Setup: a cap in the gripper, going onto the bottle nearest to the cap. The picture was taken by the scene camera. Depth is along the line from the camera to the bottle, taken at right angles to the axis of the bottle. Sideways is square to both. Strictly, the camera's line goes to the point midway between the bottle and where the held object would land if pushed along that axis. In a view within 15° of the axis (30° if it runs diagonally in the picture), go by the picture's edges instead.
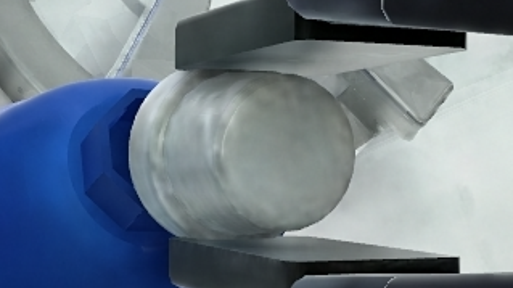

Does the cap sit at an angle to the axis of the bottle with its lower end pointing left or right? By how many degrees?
15° left
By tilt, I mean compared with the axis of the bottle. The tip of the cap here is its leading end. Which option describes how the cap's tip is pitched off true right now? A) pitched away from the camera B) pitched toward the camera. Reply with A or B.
A
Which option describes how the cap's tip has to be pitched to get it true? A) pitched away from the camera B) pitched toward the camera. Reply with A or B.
B
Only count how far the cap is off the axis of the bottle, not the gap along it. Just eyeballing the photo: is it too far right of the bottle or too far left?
It's too far right.
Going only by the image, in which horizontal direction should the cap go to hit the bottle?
Leftward
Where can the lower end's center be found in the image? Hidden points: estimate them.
[212, 153]
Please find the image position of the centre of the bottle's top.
[163, 149]
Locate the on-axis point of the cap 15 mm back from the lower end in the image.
[259, 152]
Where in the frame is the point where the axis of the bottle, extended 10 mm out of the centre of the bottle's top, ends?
[189, 120]
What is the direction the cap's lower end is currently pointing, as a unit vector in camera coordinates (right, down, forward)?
[-0.41, 0.01, 0.91]
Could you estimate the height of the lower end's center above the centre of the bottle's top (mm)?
6
